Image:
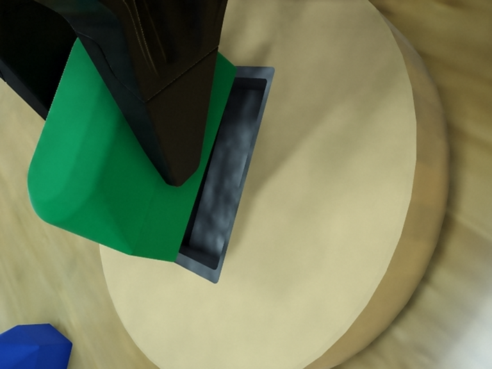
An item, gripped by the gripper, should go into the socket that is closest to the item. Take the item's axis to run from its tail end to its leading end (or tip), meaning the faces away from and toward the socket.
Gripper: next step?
Tilt the item's tail end 7° toward the bottom of the picture and 10° to the far side, pivoting on its leading end. Roll it 2° clockwise, as seen from its tail end. Then push it straight in.
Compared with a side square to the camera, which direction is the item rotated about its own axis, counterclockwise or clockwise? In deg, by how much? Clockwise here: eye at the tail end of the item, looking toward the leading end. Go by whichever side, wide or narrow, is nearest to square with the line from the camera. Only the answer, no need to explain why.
counterclockwise, 9°
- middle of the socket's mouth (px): (209, 166)
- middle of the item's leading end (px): (170, 154)
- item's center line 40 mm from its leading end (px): (70, 107)
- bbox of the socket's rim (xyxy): [158, 75, 268, 271]
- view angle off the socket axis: 48°
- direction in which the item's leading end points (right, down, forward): [0.50, 0.24, 0.83]
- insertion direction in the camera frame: [0.66, 0.17, 0.73]
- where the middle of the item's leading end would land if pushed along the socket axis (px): (209, 165)
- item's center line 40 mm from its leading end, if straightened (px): (51, 121)
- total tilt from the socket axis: 12°
